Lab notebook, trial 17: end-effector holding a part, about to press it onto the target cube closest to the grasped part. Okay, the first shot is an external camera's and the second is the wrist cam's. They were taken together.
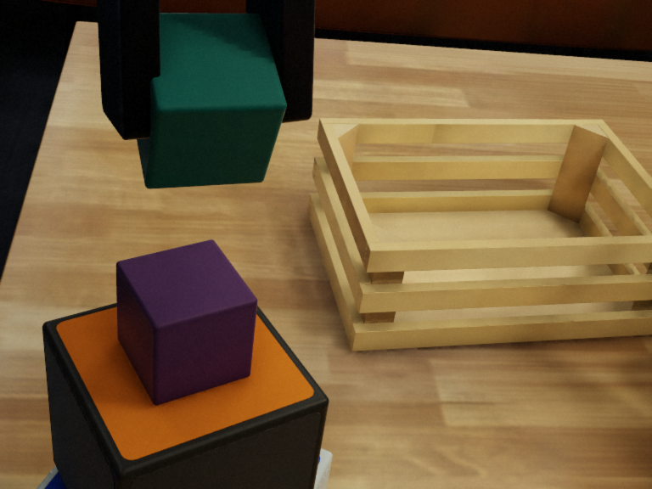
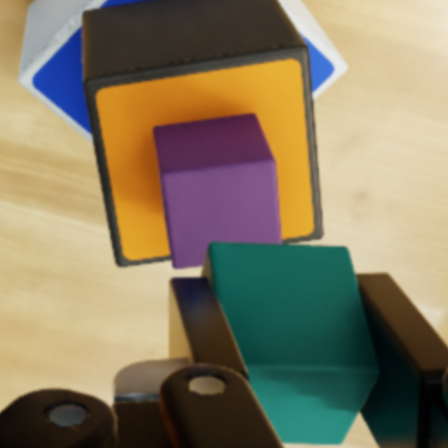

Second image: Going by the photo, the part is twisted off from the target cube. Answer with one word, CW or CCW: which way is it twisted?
CW

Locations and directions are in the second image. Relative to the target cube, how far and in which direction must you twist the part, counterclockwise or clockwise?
Twist it 12° counterclockwise.

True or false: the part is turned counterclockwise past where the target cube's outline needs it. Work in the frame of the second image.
False

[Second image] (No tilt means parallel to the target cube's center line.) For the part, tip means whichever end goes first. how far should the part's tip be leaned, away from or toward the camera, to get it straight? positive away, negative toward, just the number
+19°

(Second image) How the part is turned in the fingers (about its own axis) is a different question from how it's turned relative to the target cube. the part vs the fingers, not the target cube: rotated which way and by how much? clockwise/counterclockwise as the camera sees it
clockwise, 5°

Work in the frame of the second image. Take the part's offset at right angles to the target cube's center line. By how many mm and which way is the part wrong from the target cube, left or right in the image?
4.2 mm right

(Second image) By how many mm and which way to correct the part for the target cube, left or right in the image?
4.2 mm left

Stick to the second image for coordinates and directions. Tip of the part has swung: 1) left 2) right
2

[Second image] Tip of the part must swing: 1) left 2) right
1

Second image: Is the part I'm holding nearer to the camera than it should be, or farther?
It's nearer than it should be.

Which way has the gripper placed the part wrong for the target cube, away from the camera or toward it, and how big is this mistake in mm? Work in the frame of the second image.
Toward the camera, 4.8 mm.

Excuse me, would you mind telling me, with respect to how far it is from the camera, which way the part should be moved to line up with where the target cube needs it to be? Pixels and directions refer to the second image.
Farther from the camera
